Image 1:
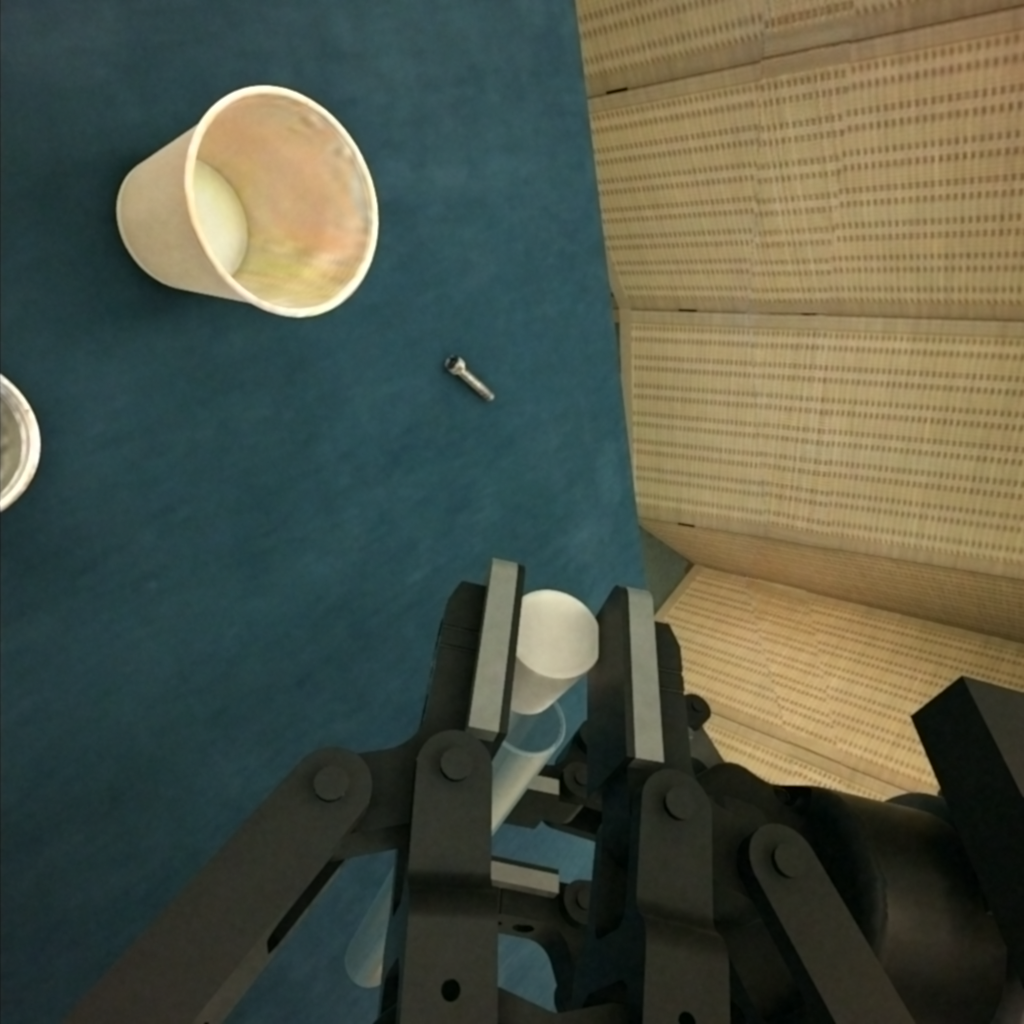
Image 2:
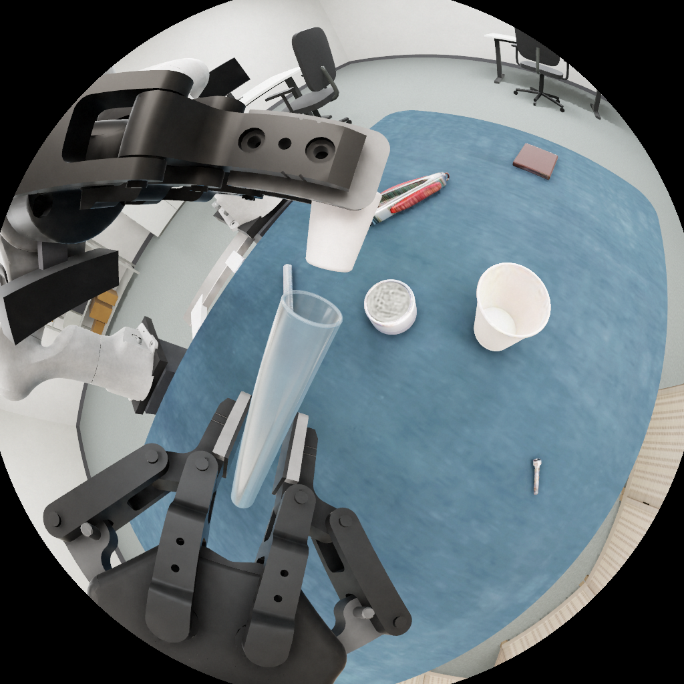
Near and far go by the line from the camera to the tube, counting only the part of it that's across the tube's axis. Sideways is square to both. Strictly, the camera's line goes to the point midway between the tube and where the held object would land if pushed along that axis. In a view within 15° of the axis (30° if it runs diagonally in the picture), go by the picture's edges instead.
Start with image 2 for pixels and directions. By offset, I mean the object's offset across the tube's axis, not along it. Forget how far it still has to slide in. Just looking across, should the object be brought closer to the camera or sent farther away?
closer

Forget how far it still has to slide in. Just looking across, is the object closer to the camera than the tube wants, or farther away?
farther away

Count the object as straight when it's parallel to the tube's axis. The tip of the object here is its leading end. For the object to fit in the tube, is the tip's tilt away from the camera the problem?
No

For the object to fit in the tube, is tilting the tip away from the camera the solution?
Yes

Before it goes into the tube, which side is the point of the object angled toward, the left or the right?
It's angled toward the right.
